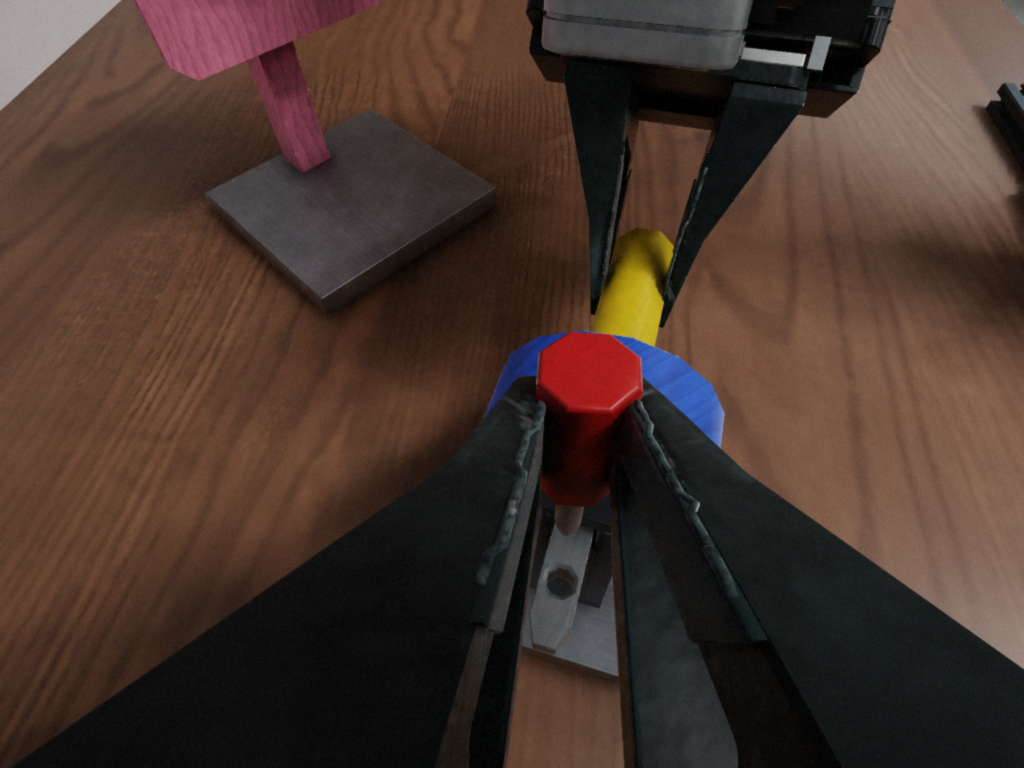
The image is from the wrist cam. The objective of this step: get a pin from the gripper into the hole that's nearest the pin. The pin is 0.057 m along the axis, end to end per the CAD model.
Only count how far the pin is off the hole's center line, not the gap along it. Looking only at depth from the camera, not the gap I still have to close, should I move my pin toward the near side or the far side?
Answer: Toward the near side.
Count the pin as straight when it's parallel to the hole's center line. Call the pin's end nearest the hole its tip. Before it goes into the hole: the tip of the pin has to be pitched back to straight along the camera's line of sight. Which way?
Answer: Away from the lens
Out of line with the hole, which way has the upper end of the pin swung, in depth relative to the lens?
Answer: Away from the lens
